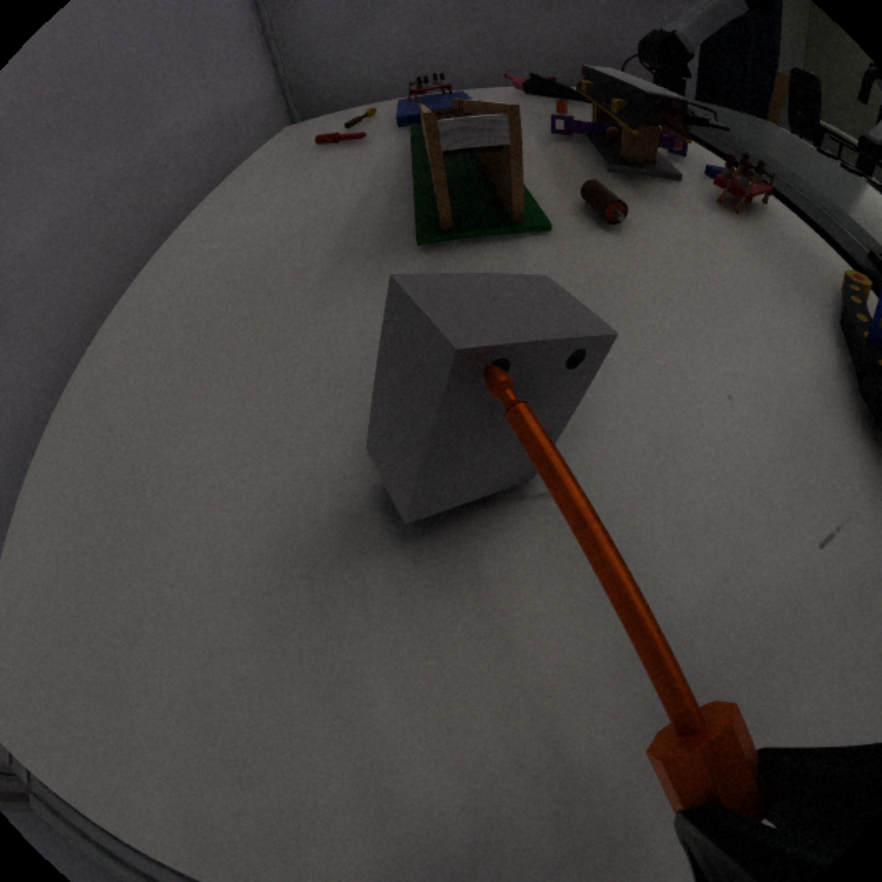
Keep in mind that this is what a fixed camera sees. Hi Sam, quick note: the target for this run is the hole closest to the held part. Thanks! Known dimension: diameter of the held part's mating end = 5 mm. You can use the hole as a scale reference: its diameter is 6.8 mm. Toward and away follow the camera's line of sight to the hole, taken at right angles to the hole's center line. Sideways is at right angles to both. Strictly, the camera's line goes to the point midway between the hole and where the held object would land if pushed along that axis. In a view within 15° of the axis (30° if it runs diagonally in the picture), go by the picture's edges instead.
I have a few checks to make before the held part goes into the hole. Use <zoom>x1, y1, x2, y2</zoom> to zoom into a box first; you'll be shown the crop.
<zoom>440, 290, 650, 500</zoom>
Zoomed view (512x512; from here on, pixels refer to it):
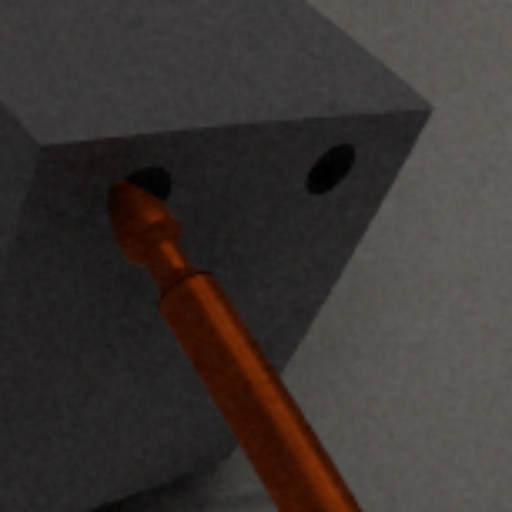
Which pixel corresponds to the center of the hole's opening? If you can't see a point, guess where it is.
(139, 197)
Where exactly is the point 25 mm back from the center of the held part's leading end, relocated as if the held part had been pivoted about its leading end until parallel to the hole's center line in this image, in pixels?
(308, 414)
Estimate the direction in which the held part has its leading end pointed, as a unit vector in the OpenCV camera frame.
[-0.39, -0.79, 0.48]
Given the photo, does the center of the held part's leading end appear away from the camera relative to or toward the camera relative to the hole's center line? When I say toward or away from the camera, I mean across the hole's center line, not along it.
toward
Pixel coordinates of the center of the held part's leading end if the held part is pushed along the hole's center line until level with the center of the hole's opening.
(109, 178)
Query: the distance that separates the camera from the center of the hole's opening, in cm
8.4 cm
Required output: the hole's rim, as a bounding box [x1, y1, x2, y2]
[105, 166, 171, 228]
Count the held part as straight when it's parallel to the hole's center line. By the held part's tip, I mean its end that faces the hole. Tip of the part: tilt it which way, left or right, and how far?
6° to the left
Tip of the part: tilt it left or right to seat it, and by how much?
Left by 6°
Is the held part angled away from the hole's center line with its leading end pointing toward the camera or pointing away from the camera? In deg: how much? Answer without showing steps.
toward, 1 degree
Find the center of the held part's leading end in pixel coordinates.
(117, 187)
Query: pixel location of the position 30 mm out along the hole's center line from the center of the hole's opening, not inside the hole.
(360, 461)
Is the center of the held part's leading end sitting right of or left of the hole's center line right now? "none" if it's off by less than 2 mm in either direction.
none
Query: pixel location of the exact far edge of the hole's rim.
(153, 214)
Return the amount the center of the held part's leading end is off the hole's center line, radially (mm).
5.0 mm
